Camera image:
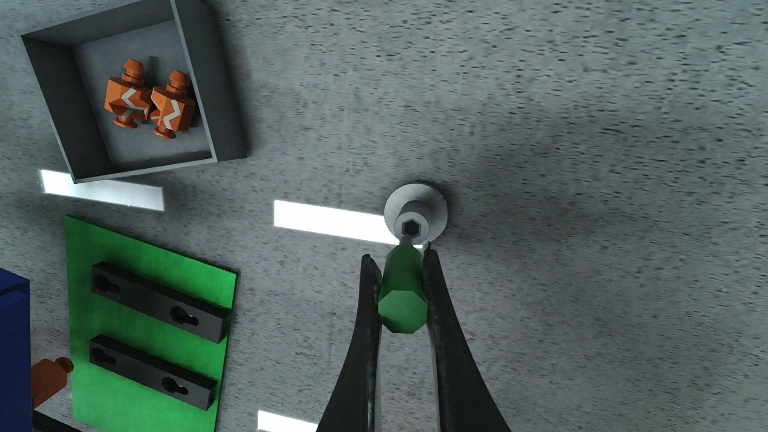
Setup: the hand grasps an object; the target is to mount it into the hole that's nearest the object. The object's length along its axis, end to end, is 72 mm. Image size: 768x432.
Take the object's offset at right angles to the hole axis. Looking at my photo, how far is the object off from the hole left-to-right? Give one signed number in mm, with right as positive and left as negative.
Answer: -1.5 mm

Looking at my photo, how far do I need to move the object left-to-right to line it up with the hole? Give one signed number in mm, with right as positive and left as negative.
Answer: +1.5 mm

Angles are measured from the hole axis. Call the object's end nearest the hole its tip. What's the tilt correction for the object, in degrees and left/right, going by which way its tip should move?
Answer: 5° right

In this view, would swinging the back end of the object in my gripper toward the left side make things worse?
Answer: No

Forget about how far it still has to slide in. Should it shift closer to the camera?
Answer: No

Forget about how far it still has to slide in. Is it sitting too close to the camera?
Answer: Yes

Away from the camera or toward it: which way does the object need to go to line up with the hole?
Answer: away
